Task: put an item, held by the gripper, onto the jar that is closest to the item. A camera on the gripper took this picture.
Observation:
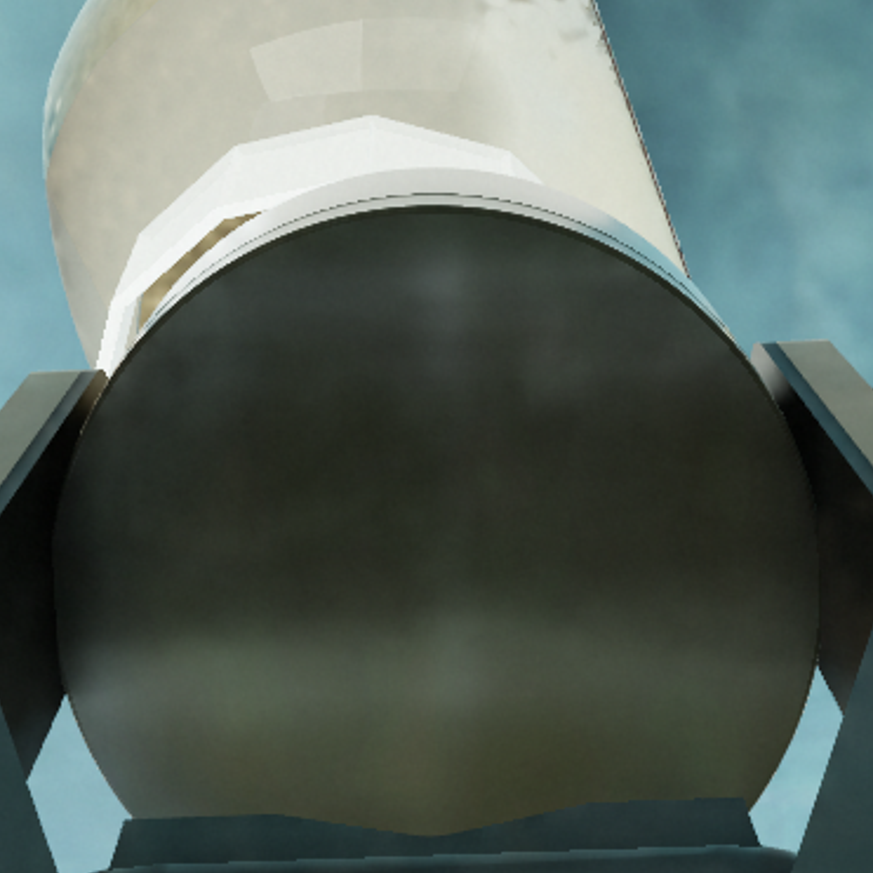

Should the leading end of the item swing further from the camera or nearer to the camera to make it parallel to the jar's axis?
nearer
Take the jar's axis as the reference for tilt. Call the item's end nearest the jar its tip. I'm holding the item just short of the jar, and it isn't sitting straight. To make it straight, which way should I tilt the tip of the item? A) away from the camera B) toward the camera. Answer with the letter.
B
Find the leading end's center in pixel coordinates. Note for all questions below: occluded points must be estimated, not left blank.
(434, 503)
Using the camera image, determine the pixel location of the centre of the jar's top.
(365, 430)
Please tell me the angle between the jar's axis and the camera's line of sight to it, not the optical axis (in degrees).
37°
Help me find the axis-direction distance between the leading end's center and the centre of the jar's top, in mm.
10.7 mm
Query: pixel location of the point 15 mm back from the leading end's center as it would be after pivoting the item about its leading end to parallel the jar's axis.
(434, 625)
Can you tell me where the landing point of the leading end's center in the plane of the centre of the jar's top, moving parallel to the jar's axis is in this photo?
(434, 432)
